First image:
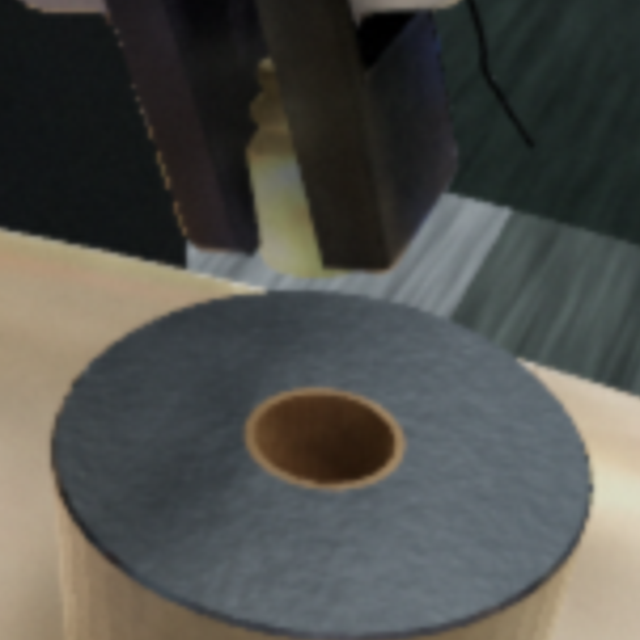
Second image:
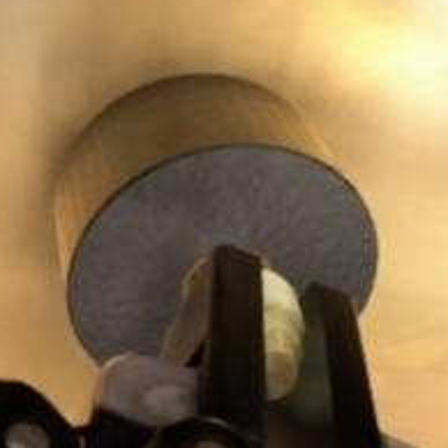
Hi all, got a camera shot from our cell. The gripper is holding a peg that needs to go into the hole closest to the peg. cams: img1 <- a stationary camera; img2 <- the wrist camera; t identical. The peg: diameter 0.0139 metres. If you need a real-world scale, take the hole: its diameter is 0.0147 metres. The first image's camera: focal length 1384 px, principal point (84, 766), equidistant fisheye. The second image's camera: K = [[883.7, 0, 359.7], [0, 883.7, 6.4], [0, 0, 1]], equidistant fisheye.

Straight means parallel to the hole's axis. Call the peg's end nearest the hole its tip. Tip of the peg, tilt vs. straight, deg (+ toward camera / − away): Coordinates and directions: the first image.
8.2°
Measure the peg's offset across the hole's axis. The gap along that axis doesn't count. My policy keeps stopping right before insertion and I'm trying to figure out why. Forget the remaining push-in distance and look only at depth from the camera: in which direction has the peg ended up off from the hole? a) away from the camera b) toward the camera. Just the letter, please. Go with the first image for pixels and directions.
a
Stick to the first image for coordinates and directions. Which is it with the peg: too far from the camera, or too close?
Too far from the camera, 9.1 mm.
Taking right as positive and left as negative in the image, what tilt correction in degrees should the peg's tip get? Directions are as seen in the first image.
-10.1°
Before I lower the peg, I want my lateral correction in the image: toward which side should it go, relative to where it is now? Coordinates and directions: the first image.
The right.
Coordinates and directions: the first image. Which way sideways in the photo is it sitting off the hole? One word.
left
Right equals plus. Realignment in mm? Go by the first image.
1.4 mm
